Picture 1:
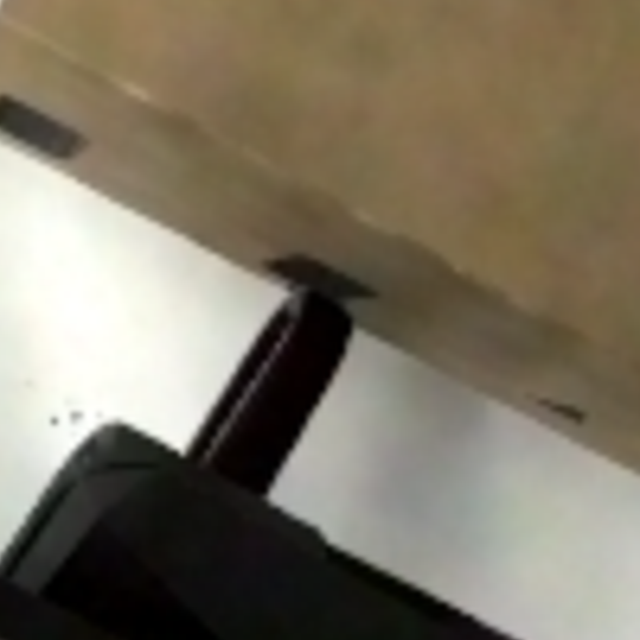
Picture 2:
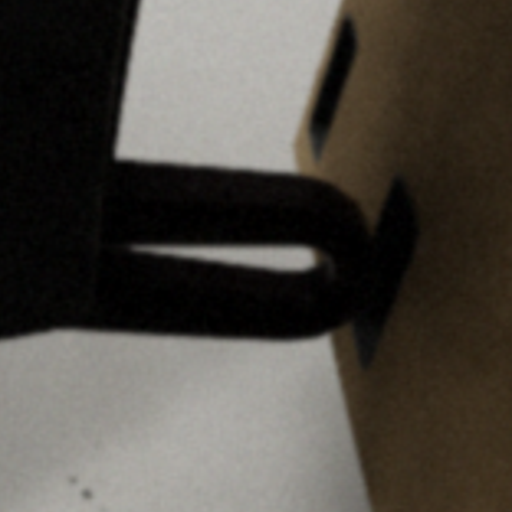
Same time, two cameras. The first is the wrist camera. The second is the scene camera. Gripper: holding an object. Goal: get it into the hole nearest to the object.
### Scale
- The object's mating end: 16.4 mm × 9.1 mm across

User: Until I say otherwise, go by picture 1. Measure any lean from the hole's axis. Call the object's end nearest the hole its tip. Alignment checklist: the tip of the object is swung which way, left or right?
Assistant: right
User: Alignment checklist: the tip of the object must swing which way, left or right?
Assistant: left
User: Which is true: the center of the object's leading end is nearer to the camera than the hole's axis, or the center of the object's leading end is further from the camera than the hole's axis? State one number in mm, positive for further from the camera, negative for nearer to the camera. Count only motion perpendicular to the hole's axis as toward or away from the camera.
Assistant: -1.7
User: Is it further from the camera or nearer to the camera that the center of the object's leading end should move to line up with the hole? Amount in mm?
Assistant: further, 1.7 mm
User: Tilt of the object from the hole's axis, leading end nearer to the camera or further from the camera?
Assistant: nearer
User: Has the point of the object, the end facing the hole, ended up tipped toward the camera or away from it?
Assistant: Toward the camera
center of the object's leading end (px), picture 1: (329, 297)
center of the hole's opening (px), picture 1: (317, 279)
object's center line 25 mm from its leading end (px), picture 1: (229, 464)
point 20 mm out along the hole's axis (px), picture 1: (253, 417)
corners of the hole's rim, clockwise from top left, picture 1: (258, 265), (304, 254), (380, 295), (328, 301)
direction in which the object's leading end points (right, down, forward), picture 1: [0.50, -0.85, 0.16]
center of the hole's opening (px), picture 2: (380, 273)
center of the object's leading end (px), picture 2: (373, 264)
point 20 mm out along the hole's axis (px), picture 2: (194, 247)
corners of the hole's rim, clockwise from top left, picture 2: (397, 171), (419, 235), (365, 373), (348, 304)
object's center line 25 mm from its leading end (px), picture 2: (128, 248)
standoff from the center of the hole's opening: 1.9 mm
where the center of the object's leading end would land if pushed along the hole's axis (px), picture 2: (390, 266)
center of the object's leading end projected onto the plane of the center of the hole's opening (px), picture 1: (334, 284)
